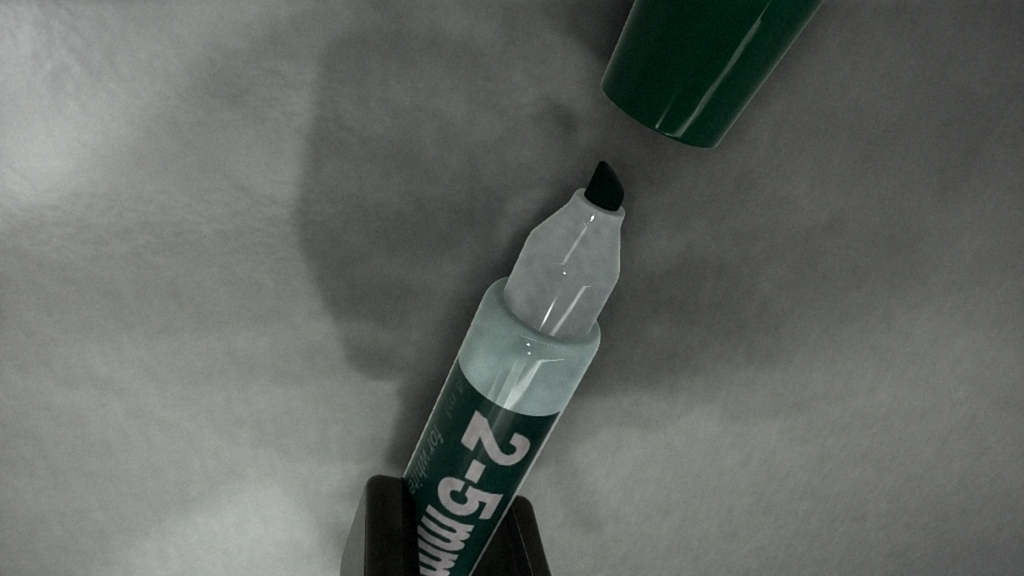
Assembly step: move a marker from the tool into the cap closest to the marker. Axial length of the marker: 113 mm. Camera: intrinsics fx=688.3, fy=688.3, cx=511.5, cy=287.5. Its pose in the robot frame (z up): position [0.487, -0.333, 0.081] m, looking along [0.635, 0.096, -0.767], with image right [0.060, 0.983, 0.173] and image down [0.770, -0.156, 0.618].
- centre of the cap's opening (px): [658, 113]
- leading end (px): [610, 164]
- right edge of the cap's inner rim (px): [709, 141]
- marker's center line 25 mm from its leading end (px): [531, 324]
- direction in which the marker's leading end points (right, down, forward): [0.37, -0.80, -0.47]
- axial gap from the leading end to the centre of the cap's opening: 8 mm
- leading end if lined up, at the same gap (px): [626, 170]
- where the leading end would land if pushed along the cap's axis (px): [641, 107]
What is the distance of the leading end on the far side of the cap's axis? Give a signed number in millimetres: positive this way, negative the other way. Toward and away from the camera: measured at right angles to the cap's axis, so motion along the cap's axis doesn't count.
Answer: -1
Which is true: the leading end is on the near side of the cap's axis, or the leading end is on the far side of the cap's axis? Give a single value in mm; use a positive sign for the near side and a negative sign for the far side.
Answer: 1
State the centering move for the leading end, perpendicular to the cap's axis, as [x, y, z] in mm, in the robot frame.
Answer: [1.0, 2.1, 0.2]
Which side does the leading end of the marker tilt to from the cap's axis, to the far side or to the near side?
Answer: far side
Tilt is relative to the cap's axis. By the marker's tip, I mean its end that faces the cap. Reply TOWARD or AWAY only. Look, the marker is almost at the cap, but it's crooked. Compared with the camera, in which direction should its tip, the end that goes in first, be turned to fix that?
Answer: TOWARD
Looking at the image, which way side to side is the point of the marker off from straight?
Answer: Left
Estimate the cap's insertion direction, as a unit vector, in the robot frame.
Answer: [-0.89, 0.45, 0.00]
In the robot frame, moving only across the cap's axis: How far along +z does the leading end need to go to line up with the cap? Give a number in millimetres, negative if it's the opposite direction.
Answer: 0
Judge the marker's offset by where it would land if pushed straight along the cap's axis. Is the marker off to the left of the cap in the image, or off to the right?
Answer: It's off to the left.
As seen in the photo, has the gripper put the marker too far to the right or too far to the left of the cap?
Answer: It has put it too far to the left.
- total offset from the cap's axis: 2 mm
